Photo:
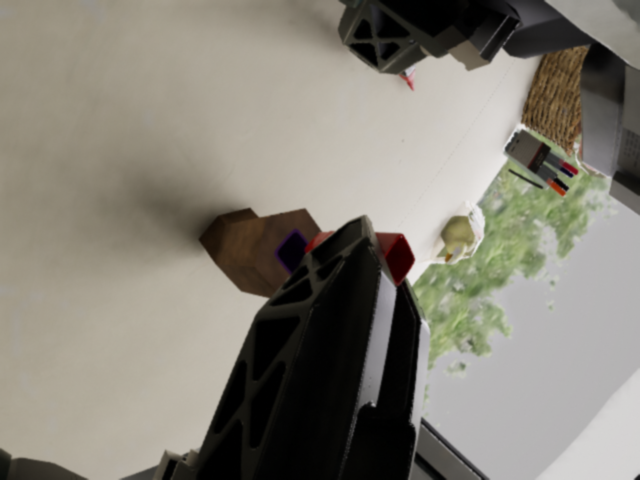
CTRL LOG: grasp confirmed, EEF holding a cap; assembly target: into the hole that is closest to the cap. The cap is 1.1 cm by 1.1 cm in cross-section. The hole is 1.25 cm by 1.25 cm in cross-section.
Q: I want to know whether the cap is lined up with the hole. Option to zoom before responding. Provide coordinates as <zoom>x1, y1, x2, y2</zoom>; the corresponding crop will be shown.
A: <zoom>230, 150, 420, 340</zoom>
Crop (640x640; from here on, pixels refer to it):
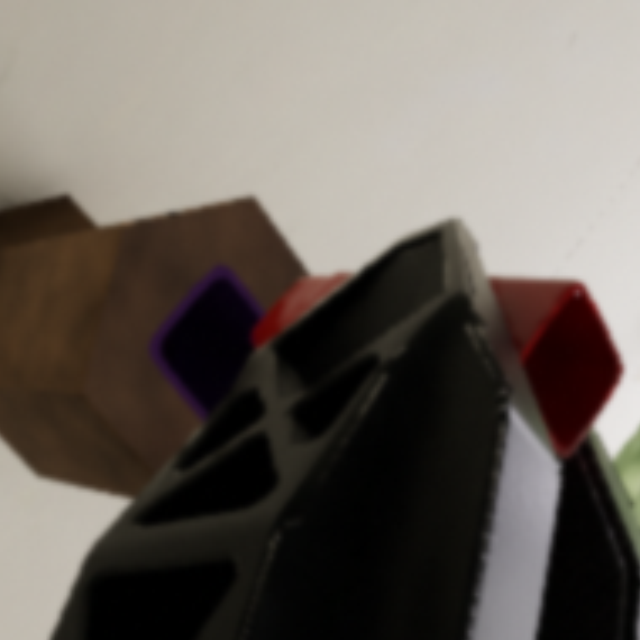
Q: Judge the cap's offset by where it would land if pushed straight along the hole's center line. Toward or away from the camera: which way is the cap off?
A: Away from the camera
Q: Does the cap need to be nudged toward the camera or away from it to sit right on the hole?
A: Toward it
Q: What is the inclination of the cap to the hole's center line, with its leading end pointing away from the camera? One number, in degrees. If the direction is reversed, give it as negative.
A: 3
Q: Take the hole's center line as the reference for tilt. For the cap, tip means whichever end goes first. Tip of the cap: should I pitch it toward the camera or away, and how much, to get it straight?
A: Toward, 3°
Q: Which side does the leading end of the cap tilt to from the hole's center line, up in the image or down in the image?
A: Up
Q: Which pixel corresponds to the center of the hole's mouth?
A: (221, 349)
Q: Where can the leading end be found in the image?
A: (298, 338)
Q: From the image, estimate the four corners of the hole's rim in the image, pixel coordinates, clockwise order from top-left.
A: (222, 268), (283, 350), (221, 429), (153, 348)
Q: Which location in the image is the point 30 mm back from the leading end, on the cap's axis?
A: (523, 365)
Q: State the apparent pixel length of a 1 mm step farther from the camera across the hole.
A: 7.4
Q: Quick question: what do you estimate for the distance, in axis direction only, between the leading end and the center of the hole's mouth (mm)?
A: 11 mm
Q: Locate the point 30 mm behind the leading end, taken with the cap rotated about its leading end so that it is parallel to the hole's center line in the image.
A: (537, 332)
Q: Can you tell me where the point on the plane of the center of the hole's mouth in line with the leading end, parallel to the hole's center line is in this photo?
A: (232, 339)
